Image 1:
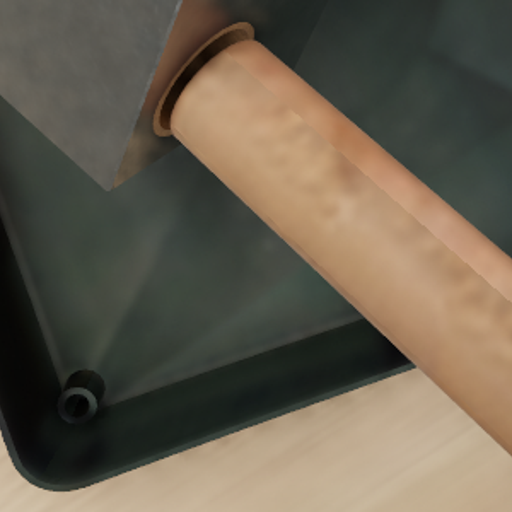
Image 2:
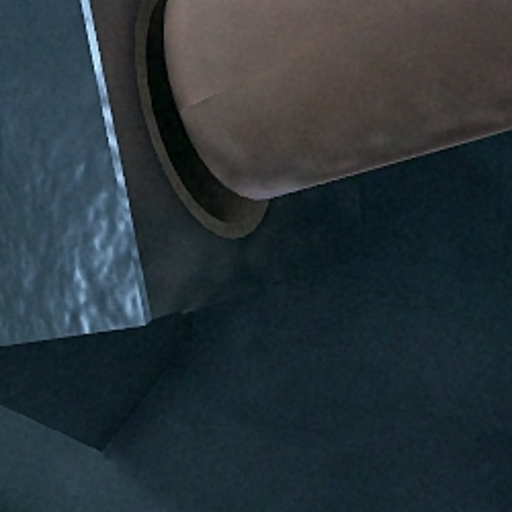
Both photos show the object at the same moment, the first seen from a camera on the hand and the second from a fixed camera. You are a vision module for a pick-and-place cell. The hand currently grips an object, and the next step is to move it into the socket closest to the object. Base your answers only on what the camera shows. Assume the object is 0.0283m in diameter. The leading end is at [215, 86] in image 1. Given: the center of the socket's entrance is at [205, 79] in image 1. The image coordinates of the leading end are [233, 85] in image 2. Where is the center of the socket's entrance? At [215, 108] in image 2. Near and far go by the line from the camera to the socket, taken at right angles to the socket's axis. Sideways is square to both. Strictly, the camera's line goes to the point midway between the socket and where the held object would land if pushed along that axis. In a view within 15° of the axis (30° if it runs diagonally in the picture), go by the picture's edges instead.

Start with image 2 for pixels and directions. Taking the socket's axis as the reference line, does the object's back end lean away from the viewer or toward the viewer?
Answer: toward

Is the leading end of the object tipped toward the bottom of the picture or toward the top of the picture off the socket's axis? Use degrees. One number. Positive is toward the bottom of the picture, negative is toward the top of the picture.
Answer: 1

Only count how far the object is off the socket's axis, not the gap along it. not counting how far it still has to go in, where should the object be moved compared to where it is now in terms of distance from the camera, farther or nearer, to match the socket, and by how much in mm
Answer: farther, 0.9 mm

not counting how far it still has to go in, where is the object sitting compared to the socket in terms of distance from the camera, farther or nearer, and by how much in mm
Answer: nearer, 0.9 mm

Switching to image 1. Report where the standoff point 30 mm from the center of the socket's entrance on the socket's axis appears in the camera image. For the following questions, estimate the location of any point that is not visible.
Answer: [303, 160]

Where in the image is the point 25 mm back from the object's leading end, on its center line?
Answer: [293, 157]

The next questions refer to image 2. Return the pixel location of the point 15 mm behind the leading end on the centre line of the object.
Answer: [356, 28]

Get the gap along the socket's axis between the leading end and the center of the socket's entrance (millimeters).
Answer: 3.5

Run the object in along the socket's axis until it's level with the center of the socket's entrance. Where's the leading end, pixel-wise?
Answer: [208, 95]

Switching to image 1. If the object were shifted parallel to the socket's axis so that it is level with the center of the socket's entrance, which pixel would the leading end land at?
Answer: [203, 77]

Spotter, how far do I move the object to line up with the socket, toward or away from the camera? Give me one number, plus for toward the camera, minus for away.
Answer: -2.0 mm

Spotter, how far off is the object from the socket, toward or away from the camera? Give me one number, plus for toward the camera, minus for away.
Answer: +2.0 mm

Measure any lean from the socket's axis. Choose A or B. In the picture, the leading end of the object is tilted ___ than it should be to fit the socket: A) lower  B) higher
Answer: B

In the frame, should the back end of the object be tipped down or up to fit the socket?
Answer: up
